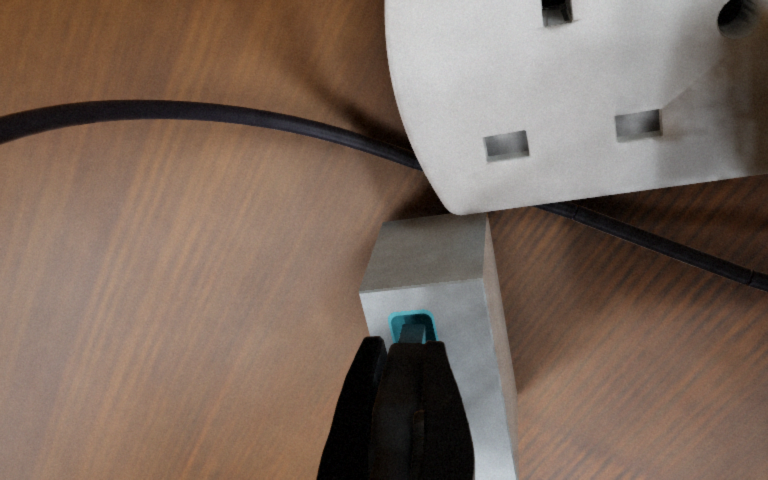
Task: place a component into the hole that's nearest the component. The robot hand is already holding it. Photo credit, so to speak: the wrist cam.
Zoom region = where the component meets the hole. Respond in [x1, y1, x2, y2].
[310, 220, 570, 480]
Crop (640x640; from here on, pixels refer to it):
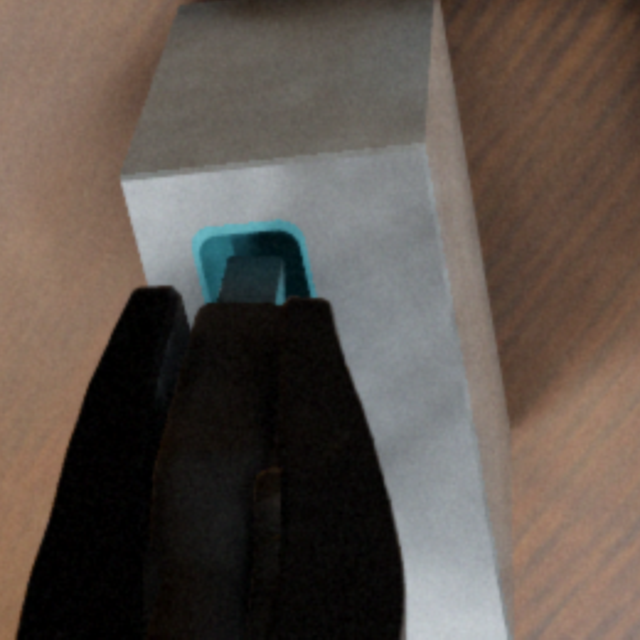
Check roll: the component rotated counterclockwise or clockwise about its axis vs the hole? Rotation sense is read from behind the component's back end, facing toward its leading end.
clockwise
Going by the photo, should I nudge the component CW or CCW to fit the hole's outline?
Nudge it 9° CCW.
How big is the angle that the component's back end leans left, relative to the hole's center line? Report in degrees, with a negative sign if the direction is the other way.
0
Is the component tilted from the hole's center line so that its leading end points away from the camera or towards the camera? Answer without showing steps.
away
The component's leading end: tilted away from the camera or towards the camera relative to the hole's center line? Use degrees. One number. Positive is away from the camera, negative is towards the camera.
+11
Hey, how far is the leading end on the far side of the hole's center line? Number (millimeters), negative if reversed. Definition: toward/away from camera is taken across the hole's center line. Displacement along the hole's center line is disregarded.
0
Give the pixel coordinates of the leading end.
(257, 326)
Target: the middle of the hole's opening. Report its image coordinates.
(263, 310)
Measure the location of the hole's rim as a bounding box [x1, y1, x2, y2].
[195, 227, 329, 388]
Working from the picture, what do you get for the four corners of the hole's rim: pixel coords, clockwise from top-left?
(195, 237), (296, 227), (329, 381), (231, 388)
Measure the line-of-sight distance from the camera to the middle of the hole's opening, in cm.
14.5 cm
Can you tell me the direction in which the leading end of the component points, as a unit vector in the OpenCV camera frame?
[0.12, -0.28, 0.95]
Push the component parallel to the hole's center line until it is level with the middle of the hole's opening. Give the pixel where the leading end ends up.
(260, 309)
